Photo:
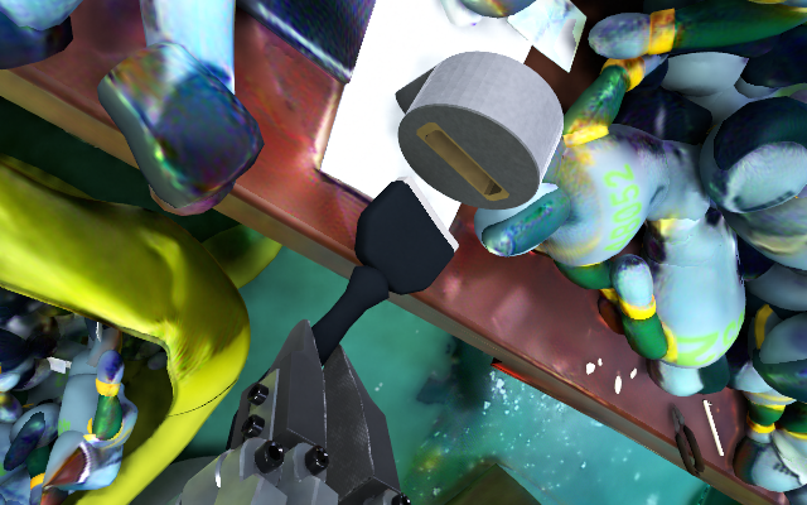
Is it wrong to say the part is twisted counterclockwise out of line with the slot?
Yes
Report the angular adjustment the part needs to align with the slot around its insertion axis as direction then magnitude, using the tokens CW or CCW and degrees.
CCW 8.8
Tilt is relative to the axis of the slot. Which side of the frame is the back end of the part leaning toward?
Left
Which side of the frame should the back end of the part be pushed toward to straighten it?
Right
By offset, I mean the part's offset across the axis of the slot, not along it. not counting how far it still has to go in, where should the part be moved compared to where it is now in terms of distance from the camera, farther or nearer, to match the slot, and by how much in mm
farther, 6.0 mm
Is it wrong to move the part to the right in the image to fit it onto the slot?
No
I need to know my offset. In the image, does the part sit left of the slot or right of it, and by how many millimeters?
Left of it, 3.3 mm
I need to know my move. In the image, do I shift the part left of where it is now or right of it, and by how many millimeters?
Right of it, 3.3 mm
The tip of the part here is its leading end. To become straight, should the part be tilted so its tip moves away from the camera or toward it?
It should be tilted so its tip moves toward the camera.
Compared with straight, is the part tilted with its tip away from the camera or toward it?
It's tilted with its tip away from the camera.
